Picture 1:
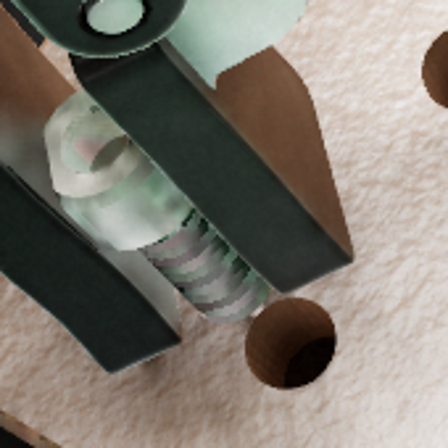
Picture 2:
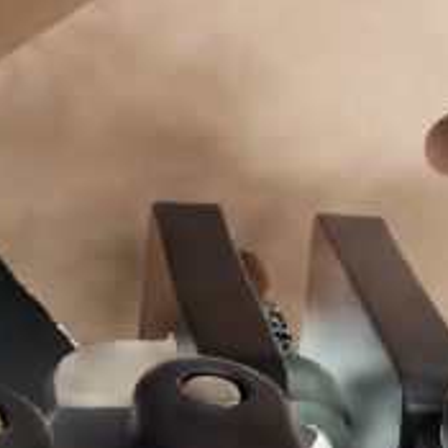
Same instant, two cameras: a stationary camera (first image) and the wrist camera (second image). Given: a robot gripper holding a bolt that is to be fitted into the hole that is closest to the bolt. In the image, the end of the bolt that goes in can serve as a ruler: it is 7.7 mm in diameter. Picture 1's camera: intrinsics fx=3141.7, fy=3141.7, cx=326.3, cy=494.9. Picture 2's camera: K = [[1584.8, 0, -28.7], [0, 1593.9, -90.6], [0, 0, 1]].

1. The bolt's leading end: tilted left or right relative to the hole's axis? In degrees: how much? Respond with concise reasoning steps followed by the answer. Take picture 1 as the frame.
Leading end at (233, 284)
20 mm back along its center line: (124, 168)
If it were straight, that would be at (154, 205)
The difference has a component of 33.5 px left
At about 11.54 px/mm, that's 33.5 / 11.54 = 2.9 mm
Its tail end leans asin(2.9 / 20) = 8° that way, so its leading end points right
So: 8° right
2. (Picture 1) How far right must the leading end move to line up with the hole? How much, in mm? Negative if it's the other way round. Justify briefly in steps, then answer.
Leading end at (233, 284), hole at (290, 343)
Gap along the axis ≈ 11.1 mm
Pushed straight in, it lands at (273, 324)
Its miss has a component of 17.2 px left
Scale that way ≈ 10.57 px/mm
Offset = 17.2 / 10.57 = 1.6 mm
So: 1.6
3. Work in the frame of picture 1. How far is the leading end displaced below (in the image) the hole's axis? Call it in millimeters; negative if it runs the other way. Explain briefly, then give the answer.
Leading end at (233, 284), hole at (290, 343)
Gap along the axis ≈ 11.1 mm
Pushed straight in, it lands at (273, 324)
Its miss has a component of 20.7 px up in the image
Scale that way ≈ 10.48 px/mm
Offset = 20.7 / 10.48 = 2.0 mm
So: -2.0
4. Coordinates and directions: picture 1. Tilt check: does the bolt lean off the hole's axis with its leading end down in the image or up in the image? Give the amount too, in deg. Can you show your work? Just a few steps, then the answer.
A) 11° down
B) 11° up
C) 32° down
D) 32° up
Leading end at (233, 284)
20 mm back along its center line: (124, 168)
If it were straight, that would be at (154, 205)
The difference has a component of 43.5 px up in the image
At about 11.43 px/mm, that's 43.5 / 11.43 = 3.8 mm
Its tail end leans asin(3.8 / 20) = 11° that way, so its leading end points down in the image
So: A
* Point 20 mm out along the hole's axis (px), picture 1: (217, 270)
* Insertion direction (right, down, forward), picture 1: [0.30, 0.26, 0.92]
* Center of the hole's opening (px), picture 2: (231, 282)
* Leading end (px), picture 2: (248, 330)
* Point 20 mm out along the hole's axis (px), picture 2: (274, 406)
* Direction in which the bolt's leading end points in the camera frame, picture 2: [0.00, -0.20, 0.98]
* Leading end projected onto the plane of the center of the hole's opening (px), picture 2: (226, 264)
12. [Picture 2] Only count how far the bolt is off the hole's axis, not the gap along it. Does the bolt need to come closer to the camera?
No.
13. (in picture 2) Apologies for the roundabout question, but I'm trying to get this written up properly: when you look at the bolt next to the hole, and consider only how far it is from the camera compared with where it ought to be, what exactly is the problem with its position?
It's too close to the camera
